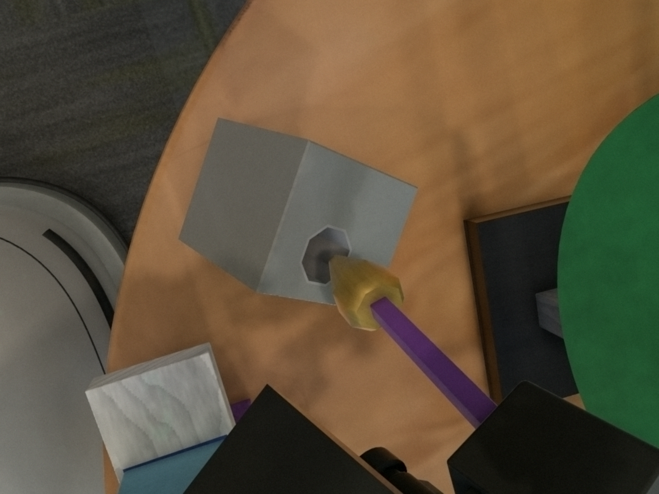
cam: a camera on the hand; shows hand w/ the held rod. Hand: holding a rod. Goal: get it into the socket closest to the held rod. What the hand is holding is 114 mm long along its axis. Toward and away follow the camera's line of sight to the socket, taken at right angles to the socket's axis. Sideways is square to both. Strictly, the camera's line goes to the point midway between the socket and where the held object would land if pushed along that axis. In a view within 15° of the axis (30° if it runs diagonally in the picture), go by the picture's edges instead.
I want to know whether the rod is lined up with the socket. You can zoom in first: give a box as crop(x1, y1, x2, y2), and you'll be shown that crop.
crop(270, 130, 600, 460)
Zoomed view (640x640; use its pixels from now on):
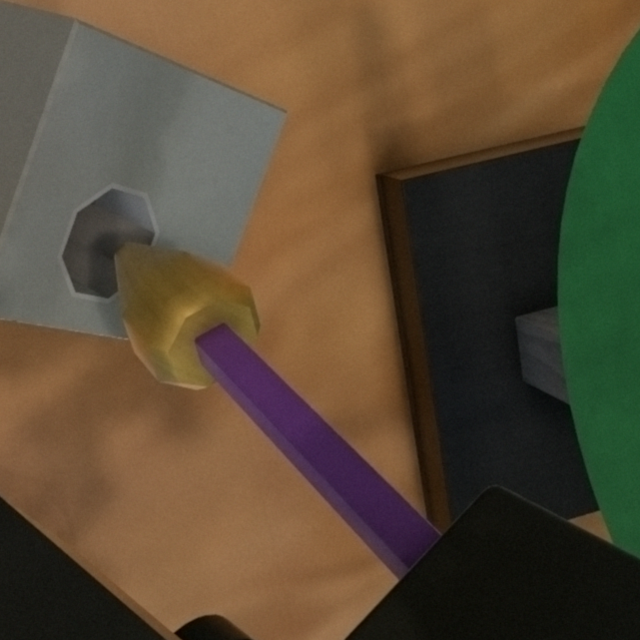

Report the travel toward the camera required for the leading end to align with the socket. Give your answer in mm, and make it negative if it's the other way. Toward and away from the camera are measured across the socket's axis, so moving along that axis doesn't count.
0.5

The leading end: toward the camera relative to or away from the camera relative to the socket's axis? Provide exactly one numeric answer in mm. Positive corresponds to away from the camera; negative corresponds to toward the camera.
0.5

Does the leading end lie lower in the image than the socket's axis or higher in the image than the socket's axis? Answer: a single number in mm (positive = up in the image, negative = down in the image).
-0.1

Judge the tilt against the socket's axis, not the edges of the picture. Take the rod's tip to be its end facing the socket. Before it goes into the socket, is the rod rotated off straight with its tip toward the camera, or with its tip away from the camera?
It's rotated with its tip away from the camera.
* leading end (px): [126, 253]
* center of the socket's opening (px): [110, 244]
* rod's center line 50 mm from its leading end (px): [377, 513]
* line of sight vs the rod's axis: 37°
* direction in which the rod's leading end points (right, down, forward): [-0.41, -0.41, 0.81]
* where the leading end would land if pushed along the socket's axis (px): [112, 246]
